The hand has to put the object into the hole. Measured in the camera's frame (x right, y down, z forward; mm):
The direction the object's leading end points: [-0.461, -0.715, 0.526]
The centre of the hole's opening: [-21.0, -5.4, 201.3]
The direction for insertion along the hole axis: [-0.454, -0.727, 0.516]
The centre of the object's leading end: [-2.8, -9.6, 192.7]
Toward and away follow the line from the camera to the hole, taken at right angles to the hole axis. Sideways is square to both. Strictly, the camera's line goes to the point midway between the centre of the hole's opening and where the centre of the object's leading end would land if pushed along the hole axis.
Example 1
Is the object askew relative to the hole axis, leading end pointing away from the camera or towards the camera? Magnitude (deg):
Away, 1°
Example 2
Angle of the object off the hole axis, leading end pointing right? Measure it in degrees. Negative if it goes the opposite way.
-1
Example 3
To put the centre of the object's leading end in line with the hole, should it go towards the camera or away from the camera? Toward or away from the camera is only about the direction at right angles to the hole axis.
Away
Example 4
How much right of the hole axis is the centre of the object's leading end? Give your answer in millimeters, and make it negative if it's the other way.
17.5
